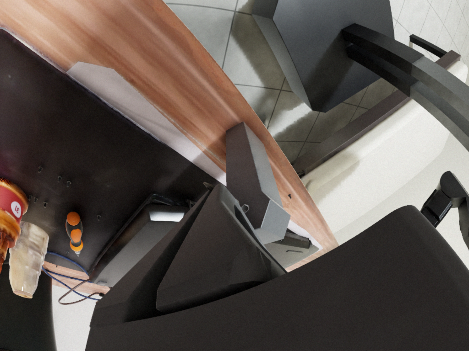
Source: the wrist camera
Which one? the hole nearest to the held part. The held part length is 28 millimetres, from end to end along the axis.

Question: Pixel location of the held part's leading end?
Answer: [236, 203]
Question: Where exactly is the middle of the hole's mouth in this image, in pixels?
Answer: [244, 208]
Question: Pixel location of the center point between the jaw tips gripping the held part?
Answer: [221, 195]
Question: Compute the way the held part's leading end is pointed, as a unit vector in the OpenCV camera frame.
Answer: [0.54, 0.45, 0.71]
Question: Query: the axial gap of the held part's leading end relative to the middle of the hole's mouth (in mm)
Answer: 5.7 mm
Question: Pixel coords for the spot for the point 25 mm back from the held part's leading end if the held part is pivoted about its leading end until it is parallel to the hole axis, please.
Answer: [207, 186]
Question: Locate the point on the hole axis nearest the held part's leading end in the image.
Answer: [239, 205]
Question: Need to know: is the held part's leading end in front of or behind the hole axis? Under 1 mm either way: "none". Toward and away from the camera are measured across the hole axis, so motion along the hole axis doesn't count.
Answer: Behind
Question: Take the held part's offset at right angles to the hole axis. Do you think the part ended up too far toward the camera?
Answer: No
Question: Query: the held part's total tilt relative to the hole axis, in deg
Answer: 2 degrees
